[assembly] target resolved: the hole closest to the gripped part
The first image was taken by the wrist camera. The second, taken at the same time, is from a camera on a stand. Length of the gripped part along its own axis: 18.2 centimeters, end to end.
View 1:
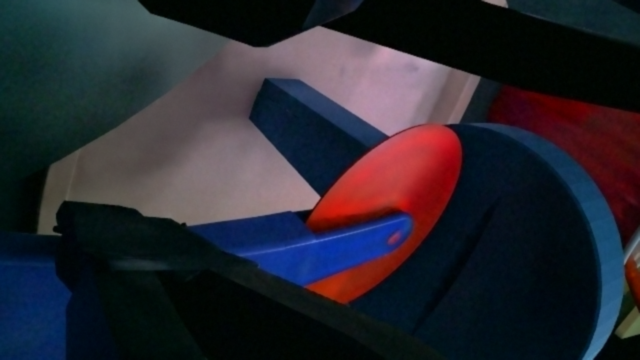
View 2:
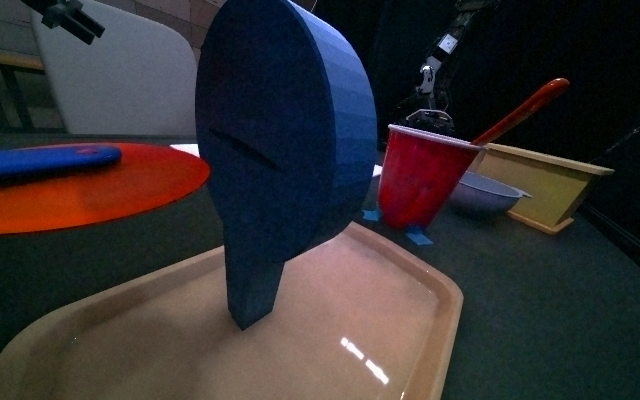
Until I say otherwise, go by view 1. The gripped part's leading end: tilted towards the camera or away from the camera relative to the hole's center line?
towards
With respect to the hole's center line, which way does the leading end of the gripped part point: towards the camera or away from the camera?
towards
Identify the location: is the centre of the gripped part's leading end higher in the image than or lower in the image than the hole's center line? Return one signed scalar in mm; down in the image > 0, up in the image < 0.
-16.7
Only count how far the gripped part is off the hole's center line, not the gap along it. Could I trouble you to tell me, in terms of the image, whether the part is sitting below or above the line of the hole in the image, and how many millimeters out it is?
Above, 16.7 mm
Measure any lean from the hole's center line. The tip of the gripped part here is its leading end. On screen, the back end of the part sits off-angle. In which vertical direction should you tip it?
Down
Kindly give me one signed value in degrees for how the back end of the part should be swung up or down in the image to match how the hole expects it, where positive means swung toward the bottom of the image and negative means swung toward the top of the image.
+3°
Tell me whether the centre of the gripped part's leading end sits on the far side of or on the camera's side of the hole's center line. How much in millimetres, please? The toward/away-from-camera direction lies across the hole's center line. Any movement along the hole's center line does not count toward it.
camera's side, 5.6 mm
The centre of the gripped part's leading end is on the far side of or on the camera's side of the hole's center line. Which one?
camera's side
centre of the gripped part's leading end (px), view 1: x=441, y=213
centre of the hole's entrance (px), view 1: x=453, y=269
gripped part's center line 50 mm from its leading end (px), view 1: x=325, y=227
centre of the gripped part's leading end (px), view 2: x=203, y=161
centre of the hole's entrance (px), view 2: x=239, y=146
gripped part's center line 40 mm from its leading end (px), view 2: x=41, y=178
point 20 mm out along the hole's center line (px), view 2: x=173, y=147
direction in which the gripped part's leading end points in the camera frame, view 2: [0.70, -0.24, 0.68]
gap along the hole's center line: 6.8 mm
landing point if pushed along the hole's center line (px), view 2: x=221, y=160
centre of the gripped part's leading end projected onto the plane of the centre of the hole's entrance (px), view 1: x=452, y=210
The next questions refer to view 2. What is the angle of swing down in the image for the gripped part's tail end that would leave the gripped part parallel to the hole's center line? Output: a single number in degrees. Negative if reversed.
-3
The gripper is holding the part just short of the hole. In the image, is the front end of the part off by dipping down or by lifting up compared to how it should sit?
up
